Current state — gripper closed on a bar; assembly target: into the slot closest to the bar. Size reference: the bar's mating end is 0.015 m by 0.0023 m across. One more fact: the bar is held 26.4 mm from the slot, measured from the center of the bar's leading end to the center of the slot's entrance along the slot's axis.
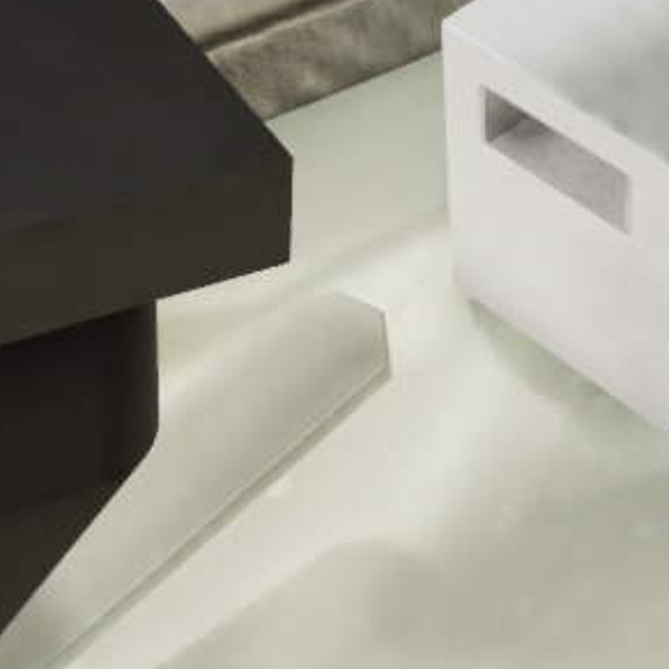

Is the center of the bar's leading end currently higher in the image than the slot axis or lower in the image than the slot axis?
lower

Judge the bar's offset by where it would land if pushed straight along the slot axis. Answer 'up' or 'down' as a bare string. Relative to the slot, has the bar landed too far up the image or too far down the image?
down

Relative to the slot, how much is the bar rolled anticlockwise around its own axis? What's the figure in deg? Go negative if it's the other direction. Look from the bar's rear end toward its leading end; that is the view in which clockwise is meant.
4

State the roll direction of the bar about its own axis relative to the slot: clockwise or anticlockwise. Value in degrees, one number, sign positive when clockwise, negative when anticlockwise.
-4

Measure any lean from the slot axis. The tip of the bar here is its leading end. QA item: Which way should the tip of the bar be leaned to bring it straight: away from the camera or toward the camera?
The tip should be leaned 7° away from the camera.

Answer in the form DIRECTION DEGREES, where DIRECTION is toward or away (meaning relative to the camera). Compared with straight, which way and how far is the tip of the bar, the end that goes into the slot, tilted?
toward 7

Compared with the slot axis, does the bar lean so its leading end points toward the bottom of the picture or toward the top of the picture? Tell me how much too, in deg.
up, 5 degrees

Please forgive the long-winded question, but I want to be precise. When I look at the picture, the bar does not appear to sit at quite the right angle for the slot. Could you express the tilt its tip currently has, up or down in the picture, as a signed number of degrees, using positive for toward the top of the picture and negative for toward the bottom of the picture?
+5°

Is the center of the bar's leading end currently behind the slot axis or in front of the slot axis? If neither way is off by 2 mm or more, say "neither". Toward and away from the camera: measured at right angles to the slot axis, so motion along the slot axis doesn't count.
behind

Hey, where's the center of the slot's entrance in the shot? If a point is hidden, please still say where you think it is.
(553, 158)

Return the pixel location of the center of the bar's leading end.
(371, 307)

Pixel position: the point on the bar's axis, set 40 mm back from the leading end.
(61, 572)

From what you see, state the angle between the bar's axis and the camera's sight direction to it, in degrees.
71 degrees

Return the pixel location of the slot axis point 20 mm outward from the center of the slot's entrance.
(417, 254)

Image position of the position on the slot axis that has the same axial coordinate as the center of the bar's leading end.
(370, 287)

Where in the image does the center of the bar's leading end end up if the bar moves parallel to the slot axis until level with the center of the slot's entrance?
(552, 178)
